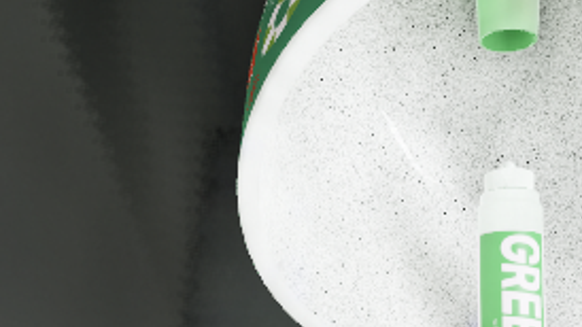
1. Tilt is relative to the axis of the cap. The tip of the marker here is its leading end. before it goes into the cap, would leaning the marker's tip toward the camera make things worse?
no
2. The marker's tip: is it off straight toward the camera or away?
Away, by 5°.
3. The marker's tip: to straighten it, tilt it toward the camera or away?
Toward, by 5°.
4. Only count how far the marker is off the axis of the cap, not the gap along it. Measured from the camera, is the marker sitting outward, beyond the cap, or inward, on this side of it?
Outward
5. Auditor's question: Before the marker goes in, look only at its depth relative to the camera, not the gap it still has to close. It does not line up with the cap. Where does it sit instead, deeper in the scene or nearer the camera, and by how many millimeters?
Deeper in the scene, 4.8 mm
